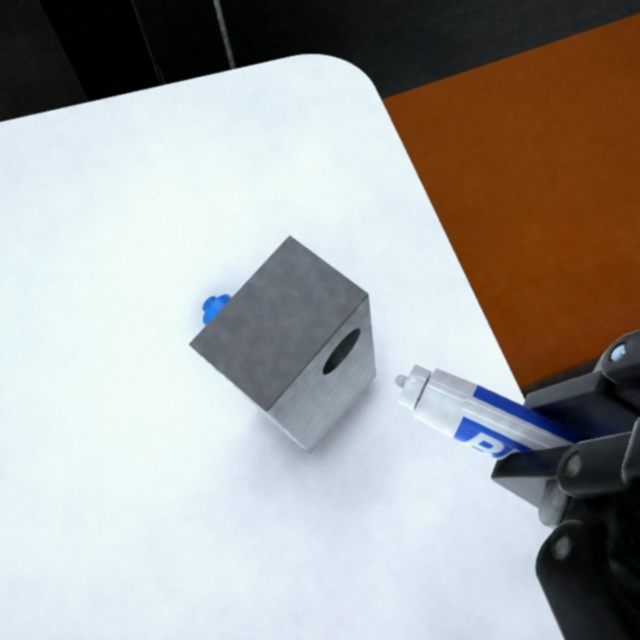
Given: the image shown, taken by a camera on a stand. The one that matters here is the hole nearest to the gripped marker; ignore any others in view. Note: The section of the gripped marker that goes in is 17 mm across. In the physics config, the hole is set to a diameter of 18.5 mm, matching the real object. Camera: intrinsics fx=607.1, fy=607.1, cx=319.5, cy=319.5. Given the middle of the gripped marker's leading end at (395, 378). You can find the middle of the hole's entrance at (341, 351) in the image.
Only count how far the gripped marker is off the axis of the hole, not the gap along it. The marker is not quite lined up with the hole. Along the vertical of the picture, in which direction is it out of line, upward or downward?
Upward
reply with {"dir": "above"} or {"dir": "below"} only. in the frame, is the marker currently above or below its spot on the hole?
{"dir": "above"}
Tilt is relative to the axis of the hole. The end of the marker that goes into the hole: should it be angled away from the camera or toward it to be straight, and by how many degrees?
Away from the camera, 2°
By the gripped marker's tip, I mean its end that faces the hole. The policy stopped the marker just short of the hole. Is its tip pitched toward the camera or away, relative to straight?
Its tip is pitched toward the camera.
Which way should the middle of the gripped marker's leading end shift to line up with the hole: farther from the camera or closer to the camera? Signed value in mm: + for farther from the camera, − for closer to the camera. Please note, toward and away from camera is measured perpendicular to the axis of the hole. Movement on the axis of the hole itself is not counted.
7
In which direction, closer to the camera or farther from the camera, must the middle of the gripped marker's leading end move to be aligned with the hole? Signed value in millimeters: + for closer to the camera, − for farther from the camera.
-7
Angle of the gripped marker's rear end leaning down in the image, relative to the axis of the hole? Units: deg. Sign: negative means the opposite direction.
-13
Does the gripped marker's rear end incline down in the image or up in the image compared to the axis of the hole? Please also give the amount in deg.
Up, 13°
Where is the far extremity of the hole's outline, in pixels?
(347, 355)
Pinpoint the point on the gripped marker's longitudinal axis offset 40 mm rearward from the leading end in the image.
(525, 439)
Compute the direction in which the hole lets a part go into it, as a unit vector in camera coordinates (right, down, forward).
[-0.75, -0.59, 0.30]
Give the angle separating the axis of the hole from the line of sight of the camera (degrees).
76°
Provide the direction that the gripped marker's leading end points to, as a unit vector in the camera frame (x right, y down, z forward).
[-0.88, -0.41, 0.26]
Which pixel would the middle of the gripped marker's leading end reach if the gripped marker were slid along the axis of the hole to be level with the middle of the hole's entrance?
(345, 338)
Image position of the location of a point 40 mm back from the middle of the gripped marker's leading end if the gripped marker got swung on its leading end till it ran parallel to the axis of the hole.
(509, 467)
